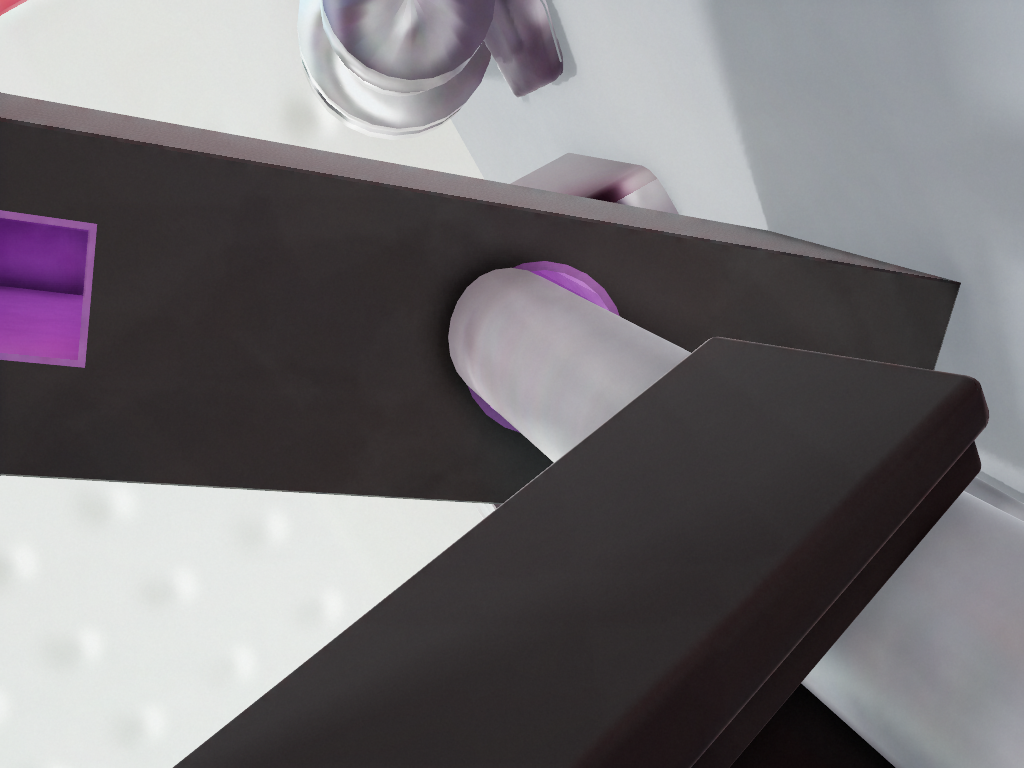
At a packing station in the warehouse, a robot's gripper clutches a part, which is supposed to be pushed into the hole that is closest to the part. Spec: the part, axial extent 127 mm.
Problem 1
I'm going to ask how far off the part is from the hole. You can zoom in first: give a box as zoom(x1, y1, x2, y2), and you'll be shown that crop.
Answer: zoom(220, 110, 650, 540)
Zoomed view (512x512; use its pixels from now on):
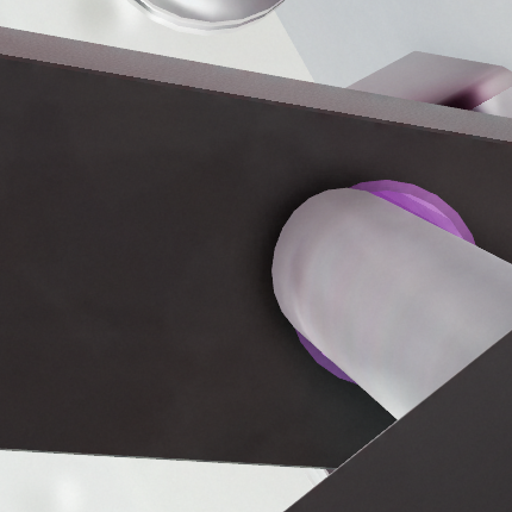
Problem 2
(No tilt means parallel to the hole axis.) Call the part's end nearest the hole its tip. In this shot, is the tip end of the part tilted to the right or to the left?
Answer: It's tilted to the left.
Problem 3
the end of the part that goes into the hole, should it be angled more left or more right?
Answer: right
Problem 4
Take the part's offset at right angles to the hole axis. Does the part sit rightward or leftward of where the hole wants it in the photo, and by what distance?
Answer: Leftward, 7.0 mm
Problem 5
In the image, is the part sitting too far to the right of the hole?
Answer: No
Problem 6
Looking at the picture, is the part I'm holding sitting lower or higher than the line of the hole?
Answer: higher
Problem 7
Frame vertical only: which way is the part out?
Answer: Toward the top
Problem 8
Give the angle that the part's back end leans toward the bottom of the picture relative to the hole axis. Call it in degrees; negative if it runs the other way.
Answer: 1
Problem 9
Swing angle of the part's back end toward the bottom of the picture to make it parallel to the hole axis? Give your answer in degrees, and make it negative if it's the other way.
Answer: -1
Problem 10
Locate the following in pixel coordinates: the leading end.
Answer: (343, 266)
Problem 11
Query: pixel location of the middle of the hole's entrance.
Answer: (388, 286)
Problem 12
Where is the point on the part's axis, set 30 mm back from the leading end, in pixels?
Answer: (452, 340)
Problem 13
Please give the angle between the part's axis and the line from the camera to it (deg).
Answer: 26 degrees
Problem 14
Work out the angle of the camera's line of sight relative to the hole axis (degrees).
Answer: 25 degrees
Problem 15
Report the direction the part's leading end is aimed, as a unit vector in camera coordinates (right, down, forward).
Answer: [-0.37, -0.30, 0.88]
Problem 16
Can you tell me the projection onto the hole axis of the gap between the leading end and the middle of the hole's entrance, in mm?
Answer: 2.9 mm
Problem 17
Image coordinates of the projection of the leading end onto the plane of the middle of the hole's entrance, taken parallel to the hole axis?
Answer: (336, 260)
